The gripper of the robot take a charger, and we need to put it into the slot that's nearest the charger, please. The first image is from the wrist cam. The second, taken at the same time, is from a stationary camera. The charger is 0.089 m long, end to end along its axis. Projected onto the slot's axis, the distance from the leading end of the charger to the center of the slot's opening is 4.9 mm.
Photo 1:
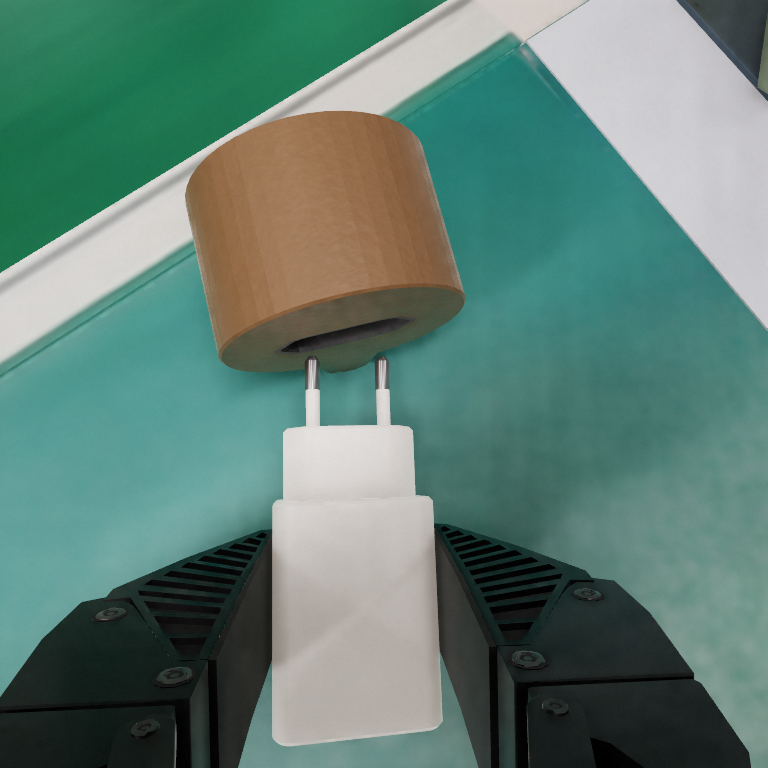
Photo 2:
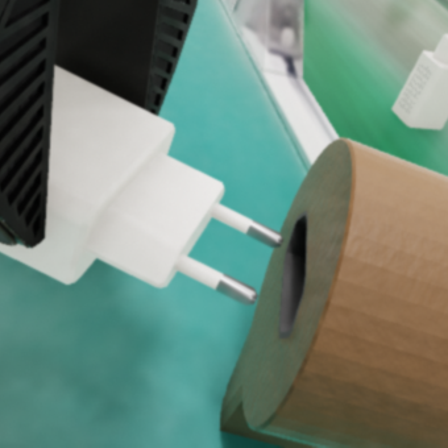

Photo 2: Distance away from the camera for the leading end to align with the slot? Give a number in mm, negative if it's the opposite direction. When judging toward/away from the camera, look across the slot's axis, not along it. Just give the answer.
-2.5
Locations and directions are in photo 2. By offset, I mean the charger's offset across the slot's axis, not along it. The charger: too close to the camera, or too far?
Too far
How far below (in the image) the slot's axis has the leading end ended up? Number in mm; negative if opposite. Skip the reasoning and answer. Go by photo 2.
1.8
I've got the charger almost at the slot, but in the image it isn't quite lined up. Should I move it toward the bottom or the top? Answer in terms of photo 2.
top
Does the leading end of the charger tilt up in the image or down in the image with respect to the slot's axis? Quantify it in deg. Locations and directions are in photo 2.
8 degrees down
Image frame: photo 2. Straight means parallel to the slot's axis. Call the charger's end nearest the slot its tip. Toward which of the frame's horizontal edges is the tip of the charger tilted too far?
Toward the bottom edge
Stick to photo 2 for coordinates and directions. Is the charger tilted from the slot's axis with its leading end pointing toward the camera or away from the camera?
toward
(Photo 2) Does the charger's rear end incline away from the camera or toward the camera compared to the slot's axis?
away
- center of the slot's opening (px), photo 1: x=345, y=335
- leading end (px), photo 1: x=347, y=356
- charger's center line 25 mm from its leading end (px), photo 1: x=349, y=451
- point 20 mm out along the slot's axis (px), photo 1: x=363, y=409
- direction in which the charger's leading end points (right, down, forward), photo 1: [-0.03, -0.99, 0.17]
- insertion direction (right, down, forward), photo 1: [-0.25, -0.96, 0.15]
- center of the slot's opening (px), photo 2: x=293, y=269
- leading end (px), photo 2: x=269, y=269
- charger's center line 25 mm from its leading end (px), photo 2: x=174, y=222
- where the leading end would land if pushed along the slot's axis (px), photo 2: x=289, y=276
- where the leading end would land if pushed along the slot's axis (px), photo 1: x=343, y=339
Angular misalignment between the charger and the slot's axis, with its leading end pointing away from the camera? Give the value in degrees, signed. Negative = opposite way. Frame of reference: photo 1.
0
